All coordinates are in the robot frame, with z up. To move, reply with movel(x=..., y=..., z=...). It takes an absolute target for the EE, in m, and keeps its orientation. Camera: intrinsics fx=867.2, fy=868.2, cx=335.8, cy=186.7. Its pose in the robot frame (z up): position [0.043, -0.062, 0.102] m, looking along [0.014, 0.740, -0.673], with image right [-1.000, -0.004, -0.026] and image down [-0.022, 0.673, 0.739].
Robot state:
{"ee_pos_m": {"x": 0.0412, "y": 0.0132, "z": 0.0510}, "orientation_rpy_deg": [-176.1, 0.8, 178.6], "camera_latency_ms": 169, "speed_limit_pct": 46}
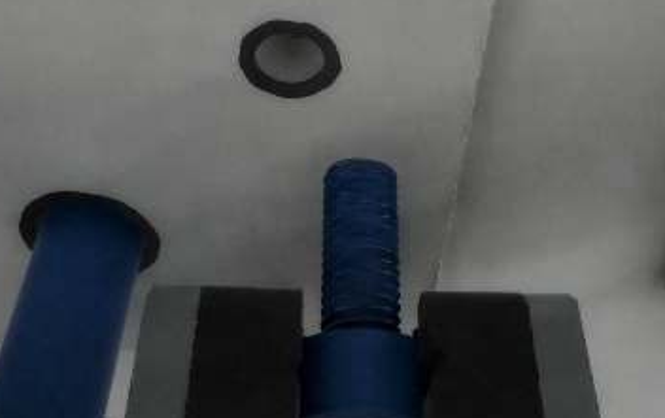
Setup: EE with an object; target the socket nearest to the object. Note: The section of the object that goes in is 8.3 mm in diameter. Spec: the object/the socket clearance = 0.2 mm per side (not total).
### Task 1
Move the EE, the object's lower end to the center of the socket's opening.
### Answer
movel(x=0.0503, y=0.0129, z=0.0318)
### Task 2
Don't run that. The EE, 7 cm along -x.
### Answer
movel(x=-0.0288, y=0.0132, z=0.0510)
